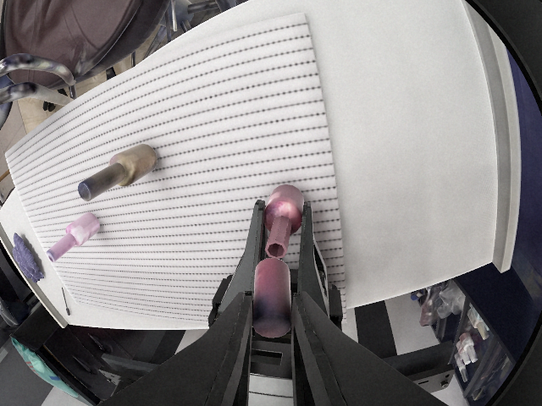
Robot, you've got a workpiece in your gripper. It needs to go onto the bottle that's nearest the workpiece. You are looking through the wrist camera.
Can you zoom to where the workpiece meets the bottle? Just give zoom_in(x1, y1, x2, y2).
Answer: zoom_in(200, 220, 360, 380)
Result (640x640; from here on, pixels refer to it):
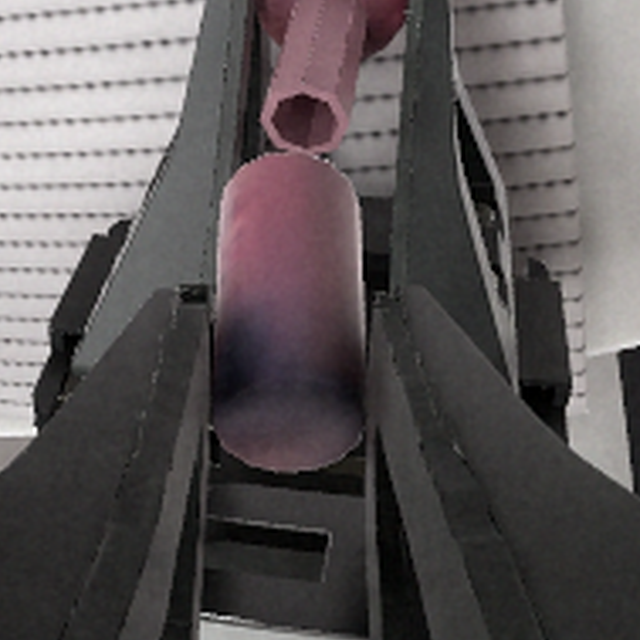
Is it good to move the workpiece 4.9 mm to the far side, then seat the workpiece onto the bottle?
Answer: No. Swing the workpiece's rear end 7.6° left and 3.0° to the far side, pivoting on its leading end. Then make that move, and push it straight on.
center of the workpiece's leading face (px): [289, 205]
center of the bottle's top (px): [304, 122]
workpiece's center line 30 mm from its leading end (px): [289, 401]
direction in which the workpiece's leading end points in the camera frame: [0.01, -0.39, 0.92]
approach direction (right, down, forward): [0.14, -0.42, 0.90]
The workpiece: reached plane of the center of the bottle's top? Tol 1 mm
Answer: no
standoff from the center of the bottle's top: 23.5 mm
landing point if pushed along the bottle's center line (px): [313, 93]
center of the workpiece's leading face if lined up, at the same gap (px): [279, 234]
